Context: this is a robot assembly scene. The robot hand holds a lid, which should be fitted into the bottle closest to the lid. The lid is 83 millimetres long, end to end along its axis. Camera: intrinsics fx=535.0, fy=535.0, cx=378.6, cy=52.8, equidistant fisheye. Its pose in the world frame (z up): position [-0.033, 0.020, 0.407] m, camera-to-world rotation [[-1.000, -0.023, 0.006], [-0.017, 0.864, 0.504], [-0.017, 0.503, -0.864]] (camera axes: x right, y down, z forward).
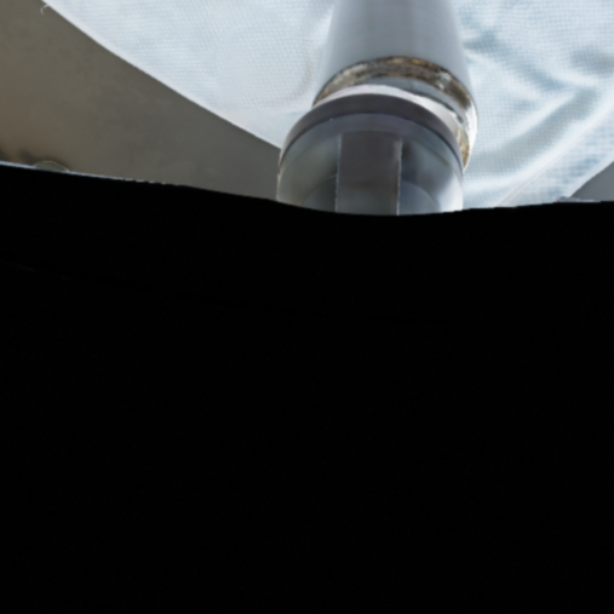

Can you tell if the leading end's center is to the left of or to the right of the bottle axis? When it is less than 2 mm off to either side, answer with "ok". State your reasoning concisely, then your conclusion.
Leading end at [371, 147], bottle at [393, 154]
Gap along the axis ≈ 4.7 mm
Pushed straight in, it lands at [372, 141]
Its miss has a component of 21.9 px to the left
Scale that way ≈ 2.11 px/mm
Offset = 21.9 / 2.11 = 10.4 mm
So: Left
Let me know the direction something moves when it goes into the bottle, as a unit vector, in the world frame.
[0.00, 0.00, -1.00]
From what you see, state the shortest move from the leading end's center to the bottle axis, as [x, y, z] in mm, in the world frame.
[-10.5, 7.8, 0.0]
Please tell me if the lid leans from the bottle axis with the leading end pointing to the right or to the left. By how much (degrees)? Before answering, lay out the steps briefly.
Leading end at [371, 147]
30 mm back along its center line: [370, 189]
If it were straight, that would be at [370, 193]
The difference has a component of 0.0 px to the right
At about 2.4 px/mm, that's 0.0 / 2.4 = 0.0 mm
Its tail end leans asin(0.0 / 30) = 0° that way
So: 0°
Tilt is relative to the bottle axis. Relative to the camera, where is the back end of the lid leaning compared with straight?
Toward the camera
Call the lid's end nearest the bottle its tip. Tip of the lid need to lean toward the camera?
Yes
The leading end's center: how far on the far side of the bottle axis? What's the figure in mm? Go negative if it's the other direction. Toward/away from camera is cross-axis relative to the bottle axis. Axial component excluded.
-7.9
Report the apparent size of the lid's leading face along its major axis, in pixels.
146
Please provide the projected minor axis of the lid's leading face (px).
117
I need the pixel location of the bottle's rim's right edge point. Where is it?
[467, 154]
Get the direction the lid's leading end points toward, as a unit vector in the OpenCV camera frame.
[0.02, -0.43, 0.90]
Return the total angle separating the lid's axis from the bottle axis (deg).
5
